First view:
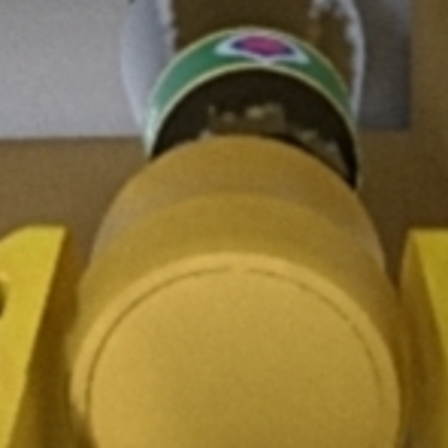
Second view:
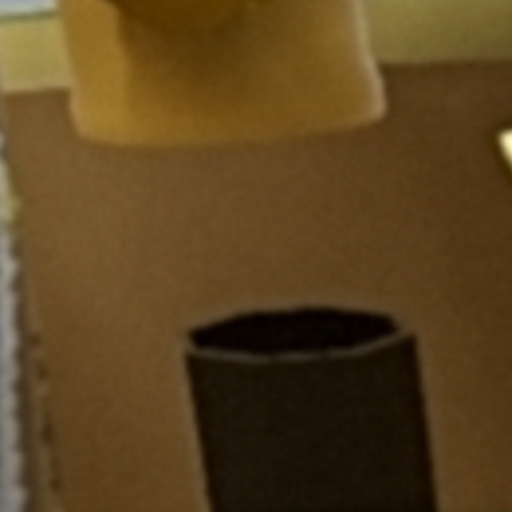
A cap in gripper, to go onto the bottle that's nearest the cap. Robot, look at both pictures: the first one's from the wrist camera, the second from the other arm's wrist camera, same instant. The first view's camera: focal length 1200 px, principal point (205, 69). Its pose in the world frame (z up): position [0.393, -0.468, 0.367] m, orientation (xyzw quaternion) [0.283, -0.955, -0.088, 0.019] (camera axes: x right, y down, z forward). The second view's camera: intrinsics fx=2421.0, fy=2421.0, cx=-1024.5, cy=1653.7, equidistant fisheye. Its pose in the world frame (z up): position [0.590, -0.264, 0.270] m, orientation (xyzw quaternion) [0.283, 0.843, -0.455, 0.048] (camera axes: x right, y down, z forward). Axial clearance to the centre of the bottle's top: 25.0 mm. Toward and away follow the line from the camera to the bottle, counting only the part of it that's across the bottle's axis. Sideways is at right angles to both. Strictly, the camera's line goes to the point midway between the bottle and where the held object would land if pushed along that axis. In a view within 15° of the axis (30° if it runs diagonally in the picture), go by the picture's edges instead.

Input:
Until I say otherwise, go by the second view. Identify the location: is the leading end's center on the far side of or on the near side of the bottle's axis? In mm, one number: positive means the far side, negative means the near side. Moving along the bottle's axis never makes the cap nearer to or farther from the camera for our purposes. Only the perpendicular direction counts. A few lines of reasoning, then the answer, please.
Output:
The second view: leading end at (230, 117), bottle at (293, 331)
The first view: leading end at (237, 274), bottle at (259, 228)
Let g be the gap along the axis, d the offset away from the second view's camera, and s the offset to the right in the second view
s ≈ -2.6 mm
In the second view it looks 23.7 mm out along the axis: 0.98 g + 0.22 d = 23.7
In the first view it looks -3.2 mm across the axis (right is positive): 1.0 d - 0.05 s = -3.2
Solving: g = 24.9 mm, d = -3.3 mm
So: -3.3
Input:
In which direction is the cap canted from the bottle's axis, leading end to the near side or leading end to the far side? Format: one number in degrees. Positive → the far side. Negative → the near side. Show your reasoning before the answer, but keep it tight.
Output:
If it were straight, the cap would be seen about 82° from end-on
It's seen about 81° from end-on
Its rear end leans 82 - 81 = 1° to the near side, so its leading end points to the far side
So: 1
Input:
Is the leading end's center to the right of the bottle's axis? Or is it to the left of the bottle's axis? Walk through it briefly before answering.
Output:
Leading end at (230, 117), bottle at (293, 331)
Gap along the axis ≈ 25.0 mm
Pushed straight on, it lands at (271, 339)
Its miss has a component of 22.8 px left
Scale that way ≈ 8.81 px/mm
Offset = 22.8 / 8.81 = 2.6 mm
So: Left
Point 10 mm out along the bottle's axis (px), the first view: (262, 252)
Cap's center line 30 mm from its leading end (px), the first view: (234, 390)
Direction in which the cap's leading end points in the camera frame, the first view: [0.03, -0.19, 0.98]
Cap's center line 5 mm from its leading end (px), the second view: (221, 73)
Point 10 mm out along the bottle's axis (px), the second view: (278, 244)
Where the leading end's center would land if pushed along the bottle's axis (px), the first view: (235, 211)
